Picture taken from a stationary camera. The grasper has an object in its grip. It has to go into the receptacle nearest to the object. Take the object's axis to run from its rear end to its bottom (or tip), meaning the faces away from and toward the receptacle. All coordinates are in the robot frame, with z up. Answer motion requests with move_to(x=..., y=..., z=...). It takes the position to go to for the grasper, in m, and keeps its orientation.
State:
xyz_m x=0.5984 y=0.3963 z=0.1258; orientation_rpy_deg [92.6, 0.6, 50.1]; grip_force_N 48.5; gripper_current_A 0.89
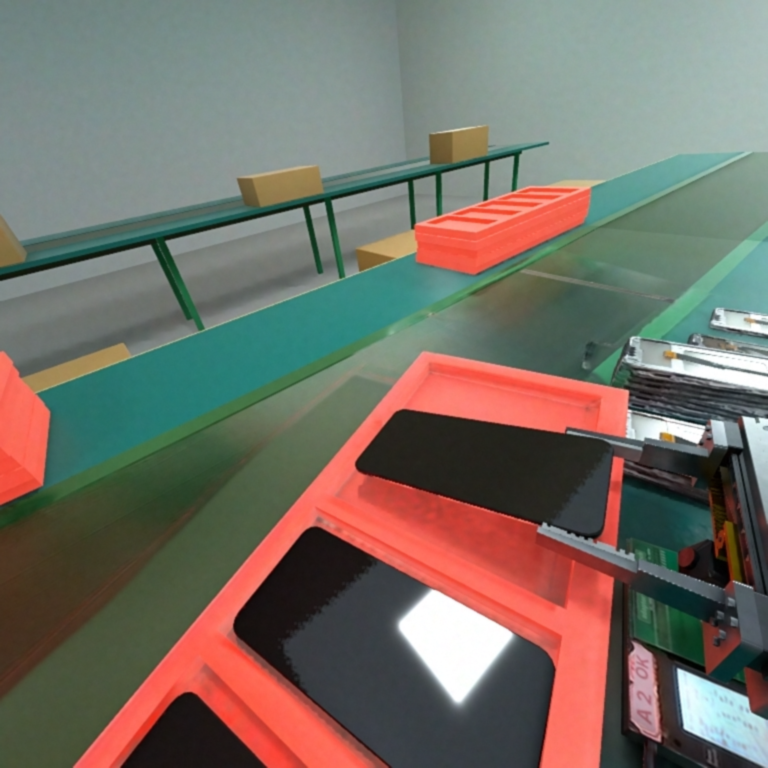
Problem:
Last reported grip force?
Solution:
48.5 N
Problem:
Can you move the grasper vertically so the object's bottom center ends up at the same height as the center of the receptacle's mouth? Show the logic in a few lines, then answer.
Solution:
Now at x=0.5984 y=0.3963 z=0.1258
Move by x=0.0000 y=0.0000 z=-0.0200
x: 0.5984 + 0.0000 = 0.5984
y: 0.3963 + 0.0000 = 0.3963
z: 0.1258 - 0.0200 = 0.1058
So: move_to(x=0.5984, y=0.3963, z=0.1058)
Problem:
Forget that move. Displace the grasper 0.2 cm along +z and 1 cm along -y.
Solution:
move_to(x=0.5984, y=0.3863, z=0.1278)
